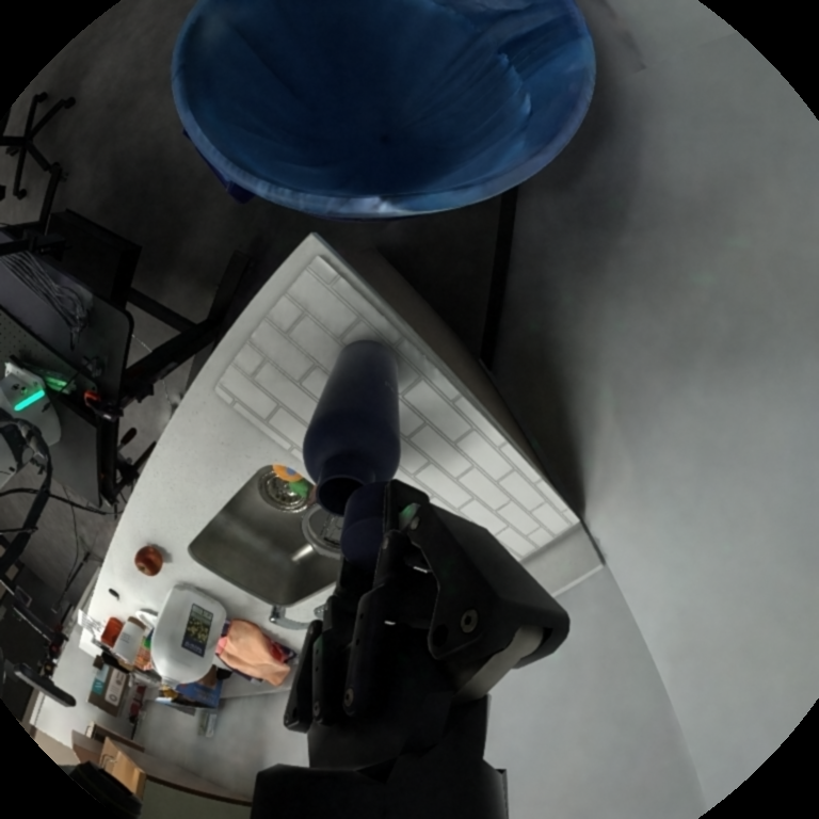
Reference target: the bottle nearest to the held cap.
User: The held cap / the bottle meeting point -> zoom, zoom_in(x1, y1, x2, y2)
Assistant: zoom_in(250, 340, 510, 600)
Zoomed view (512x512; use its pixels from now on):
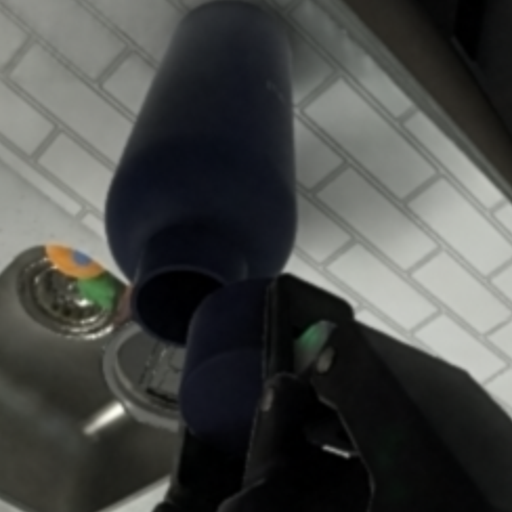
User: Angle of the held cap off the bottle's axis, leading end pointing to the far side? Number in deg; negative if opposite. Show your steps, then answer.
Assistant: If it were straight, the held cap would be seen about 45° from end-on
It's seen about 42° from end-on
Its tail end leans 45 - 42 = 3° to the near side, so its leading end points to the far side
So: 3
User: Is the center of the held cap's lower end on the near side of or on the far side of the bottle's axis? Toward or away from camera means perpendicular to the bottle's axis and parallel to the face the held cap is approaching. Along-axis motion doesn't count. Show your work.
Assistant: Leading end at (267, 337), bottle at (186, 309)
Gap along the axis ≈ 25.6 mm
Pushed straight on, it lands at (267, 277)
Its miss has a component of 39.7 px to the near side
Scale that way ≈ 2.41 px/mm
Offset = 39.7 / 2.41 = 16.5 mm
So: Near side
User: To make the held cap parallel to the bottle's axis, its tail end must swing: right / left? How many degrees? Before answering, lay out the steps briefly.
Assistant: Leading end at (267, 337)
10 mm back along its center line: (266, 362)
If it were straight, that would be at (267, 364)
The difference has a component of 1.0 px left
At about 3.84 px/mm, that's 1.0 / 3.84 = 0.3 mm
Its tail end leans asin(0.3 / 10) = 2° that way, so its leading end points right
So: Right, 2°
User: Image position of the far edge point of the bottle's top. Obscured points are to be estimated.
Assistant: (185, 349)
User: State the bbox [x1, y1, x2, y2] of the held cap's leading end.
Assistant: [189, 275, 344, 390]
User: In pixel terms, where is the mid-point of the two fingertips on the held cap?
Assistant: (262, 346)
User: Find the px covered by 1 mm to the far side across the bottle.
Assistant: 2.3
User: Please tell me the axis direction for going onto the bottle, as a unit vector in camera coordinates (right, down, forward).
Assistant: [-0.05, -0.47, 0.88]
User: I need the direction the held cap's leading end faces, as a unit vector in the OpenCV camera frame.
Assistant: [-0.03, -0.42, 0.91]
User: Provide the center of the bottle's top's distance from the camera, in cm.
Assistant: 21.7 cm
